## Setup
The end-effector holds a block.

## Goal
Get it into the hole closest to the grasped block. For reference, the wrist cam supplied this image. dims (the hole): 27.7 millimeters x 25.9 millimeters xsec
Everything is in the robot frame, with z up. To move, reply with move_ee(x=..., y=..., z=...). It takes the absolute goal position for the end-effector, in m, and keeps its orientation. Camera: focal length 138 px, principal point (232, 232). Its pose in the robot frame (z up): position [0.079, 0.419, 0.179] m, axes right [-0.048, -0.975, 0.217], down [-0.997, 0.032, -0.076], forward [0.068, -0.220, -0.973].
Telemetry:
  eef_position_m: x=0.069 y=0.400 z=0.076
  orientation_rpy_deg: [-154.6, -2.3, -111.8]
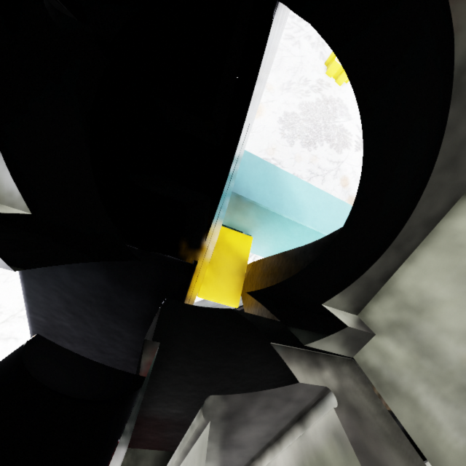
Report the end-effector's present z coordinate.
0.076
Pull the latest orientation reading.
[-154.6, -2.3, -111.8]
